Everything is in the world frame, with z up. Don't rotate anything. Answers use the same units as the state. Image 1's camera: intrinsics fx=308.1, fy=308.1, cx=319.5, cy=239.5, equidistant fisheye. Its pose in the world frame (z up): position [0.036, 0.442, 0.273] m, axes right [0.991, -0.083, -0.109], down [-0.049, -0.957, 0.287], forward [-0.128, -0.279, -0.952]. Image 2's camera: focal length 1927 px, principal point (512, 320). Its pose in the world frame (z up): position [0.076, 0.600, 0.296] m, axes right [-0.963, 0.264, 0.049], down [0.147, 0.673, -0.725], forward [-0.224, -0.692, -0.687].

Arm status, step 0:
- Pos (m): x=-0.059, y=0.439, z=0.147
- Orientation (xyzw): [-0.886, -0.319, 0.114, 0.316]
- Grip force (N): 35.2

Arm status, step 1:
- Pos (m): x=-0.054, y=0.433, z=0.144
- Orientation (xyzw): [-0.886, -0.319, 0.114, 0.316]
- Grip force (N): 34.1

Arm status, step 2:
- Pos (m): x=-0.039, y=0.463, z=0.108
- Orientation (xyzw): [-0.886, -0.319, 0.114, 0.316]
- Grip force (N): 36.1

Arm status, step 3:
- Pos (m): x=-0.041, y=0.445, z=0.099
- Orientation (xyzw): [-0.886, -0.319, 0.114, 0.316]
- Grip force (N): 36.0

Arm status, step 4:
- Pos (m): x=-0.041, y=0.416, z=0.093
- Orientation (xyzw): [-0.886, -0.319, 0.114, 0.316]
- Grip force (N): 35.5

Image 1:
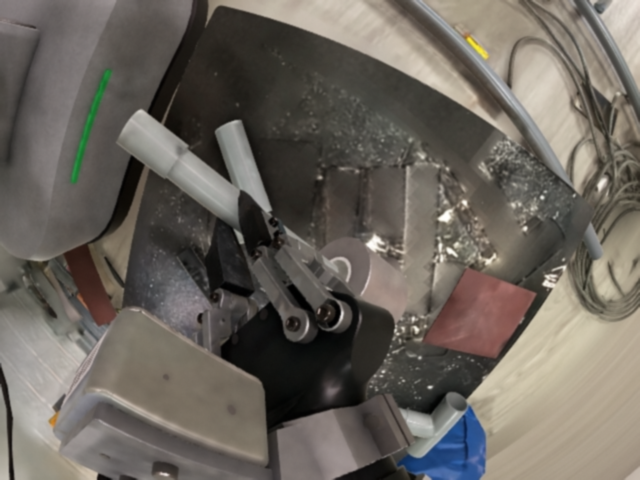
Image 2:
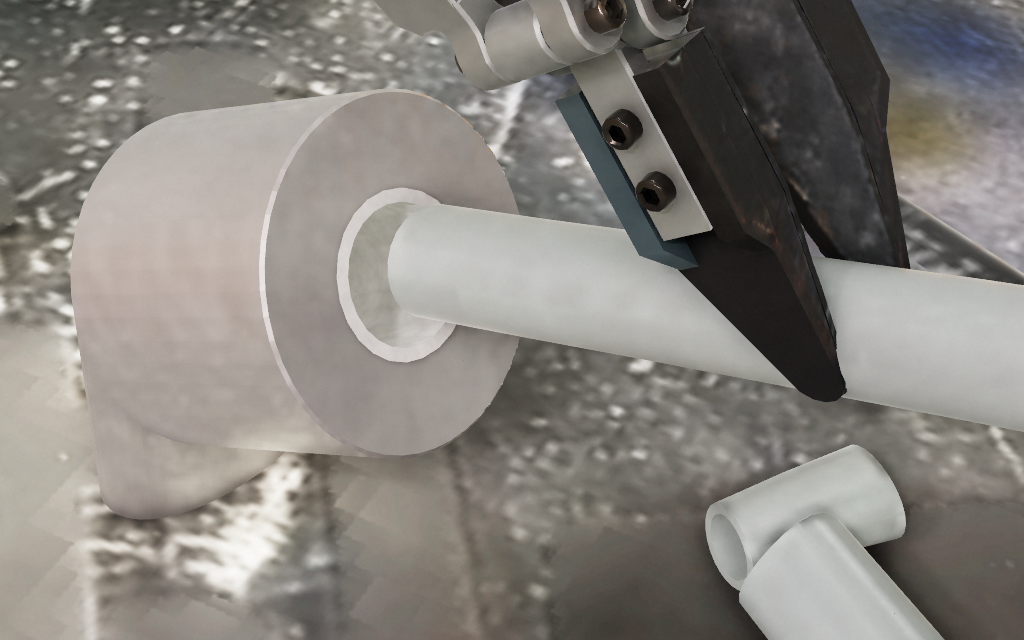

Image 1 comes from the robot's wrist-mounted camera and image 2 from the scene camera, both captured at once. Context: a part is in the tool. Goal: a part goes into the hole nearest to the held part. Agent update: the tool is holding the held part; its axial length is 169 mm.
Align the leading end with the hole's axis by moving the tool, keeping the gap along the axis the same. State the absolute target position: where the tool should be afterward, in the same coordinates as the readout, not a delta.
x=-0.039, y=0.418, z=0.092
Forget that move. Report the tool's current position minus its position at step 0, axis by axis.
x=0.018, y=-0.023, z=-0.054
